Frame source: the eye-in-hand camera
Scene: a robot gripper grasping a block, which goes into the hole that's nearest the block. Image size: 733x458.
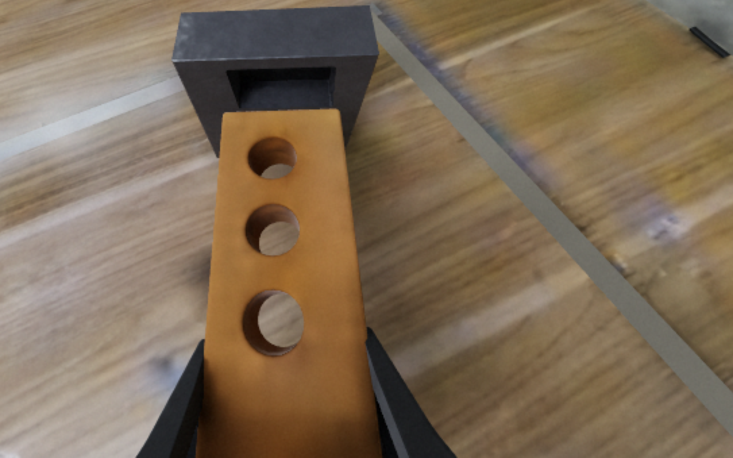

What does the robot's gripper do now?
Move the block 13 mm to the far side. Then slide it straight in.

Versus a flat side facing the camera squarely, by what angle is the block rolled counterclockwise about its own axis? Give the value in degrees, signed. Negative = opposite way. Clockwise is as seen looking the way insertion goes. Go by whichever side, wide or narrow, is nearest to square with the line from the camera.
2
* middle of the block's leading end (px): [284, 126]
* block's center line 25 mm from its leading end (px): [284, 177]
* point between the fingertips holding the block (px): [285, 343]
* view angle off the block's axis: 61°
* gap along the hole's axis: 31 mm
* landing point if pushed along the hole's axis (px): [283, 73]
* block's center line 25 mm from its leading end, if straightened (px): [284, 177]
